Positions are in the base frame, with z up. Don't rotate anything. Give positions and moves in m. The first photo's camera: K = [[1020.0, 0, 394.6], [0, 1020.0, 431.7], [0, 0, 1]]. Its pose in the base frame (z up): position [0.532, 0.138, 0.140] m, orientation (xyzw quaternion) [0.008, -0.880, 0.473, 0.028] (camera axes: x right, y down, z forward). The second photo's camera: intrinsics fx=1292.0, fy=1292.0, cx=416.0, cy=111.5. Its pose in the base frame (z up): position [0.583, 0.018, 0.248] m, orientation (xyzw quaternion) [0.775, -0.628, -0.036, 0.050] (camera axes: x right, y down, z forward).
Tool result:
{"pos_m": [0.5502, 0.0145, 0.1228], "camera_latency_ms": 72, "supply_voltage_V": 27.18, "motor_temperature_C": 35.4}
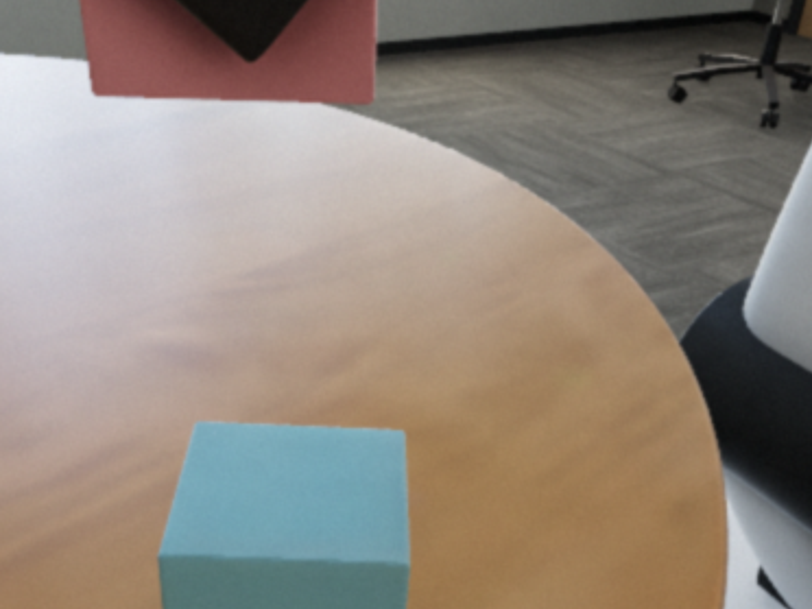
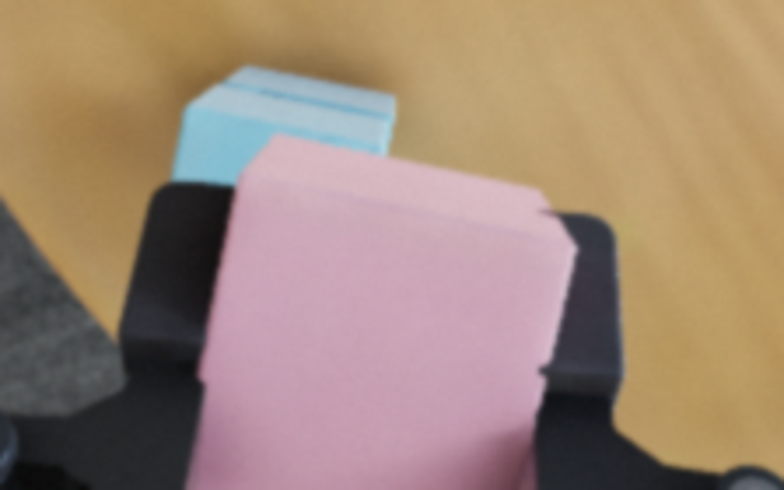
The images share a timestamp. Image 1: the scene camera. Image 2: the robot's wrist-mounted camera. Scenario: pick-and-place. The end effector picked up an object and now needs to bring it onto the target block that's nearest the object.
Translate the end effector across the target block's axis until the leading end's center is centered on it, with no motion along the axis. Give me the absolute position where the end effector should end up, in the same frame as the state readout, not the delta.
[0.5437, 0.0316, 0.1228]
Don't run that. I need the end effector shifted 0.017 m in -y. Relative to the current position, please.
[0.0000, -0.0170, 0.0000]
